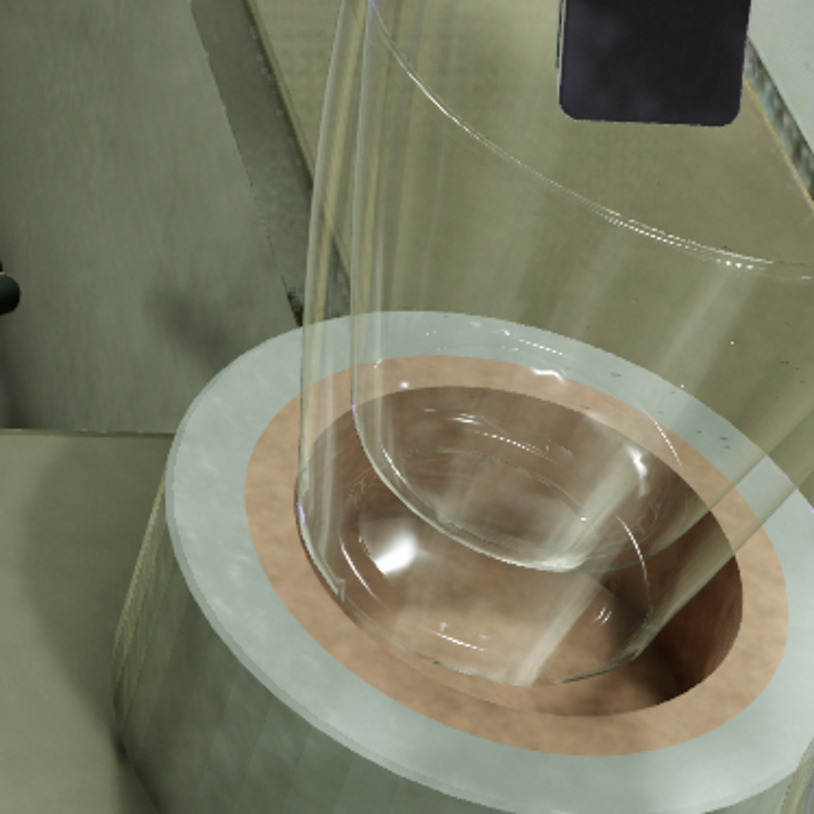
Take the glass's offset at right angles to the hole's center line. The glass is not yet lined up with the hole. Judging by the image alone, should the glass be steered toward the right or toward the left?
Toward the right

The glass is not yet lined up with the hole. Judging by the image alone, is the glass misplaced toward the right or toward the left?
Toward the left

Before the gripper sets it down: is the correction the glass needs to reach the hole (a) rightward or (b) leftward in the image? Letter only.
a

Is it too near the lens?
Yes

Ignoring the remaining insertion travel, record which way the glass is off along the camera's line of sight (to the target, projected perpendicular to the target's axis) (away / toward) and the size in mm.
Toward, 18.1 mm

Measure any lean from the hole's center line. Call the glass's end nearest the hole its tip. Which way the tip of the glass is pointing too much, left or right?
It points too much to the left.

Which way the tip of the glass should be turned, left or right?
It should be turned to the right.

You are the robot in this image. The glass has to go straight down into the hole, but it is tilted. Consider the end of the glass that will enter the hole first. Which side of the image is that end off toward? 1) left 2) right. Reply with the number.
1
